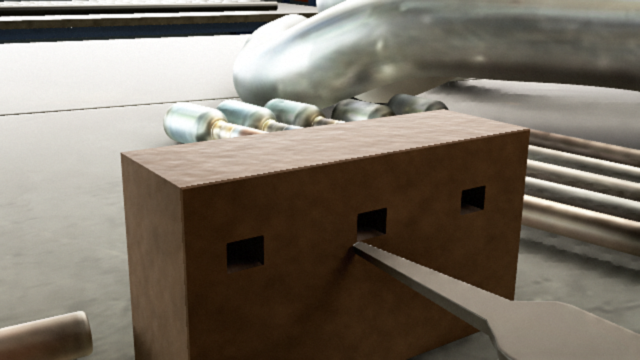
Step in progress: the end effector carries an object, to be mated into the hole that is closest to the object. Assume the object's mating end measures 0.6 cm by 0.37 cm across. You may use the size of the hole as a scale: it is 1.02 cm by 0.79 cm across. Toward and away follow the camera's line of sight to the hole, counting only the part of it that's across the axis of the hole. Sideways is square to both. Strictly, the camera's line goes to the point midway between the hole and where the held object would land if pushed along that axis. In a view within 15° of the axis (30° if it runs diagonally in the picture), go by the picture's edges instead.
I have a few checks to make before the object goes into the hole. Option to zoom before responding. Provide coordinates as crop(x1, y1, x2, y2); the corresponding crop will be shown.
crop(280, 170, 440, 330)
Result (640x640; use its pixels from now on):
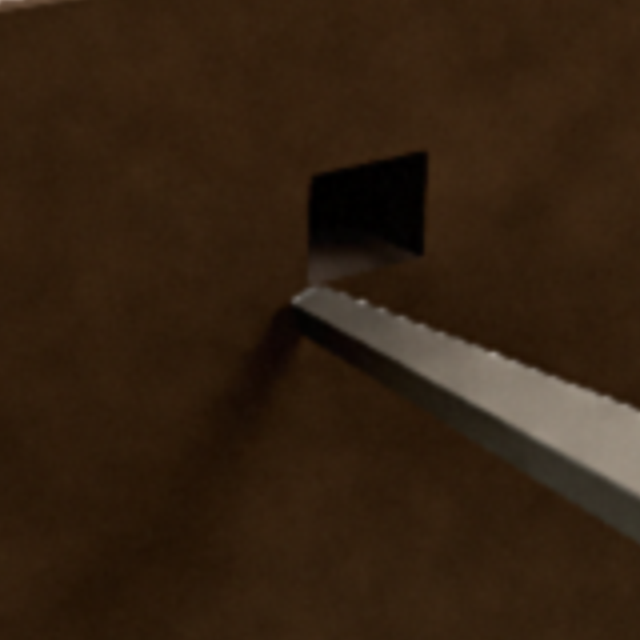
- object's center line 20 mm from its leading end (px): (503, 405)
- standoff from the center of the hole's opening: 0.6 mm

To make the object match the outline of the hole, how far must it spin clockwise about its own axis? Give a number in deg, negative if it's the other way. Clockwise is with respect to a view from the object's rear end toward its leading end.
17

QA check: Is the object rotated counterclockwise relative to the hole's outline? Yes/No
Yes
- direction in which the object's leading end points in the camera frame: [-0.58, -0.23, 0.78]

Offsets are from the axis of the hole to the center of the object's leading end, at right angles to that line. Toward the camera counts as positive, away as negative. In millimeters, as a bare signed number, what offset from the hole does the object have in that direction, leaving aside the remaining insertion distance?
2.4

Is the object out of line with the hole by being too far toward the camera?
Yes

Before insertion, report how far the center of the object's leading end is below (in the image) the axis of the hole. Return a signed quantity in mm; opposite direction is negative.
7.3
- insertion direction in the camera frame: [-0.57, -0.24, 0.79]
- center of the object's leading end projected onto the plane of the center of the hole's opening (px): (298, 303)
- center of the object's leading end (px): (303, 306)
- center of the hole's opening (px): (368, 217)
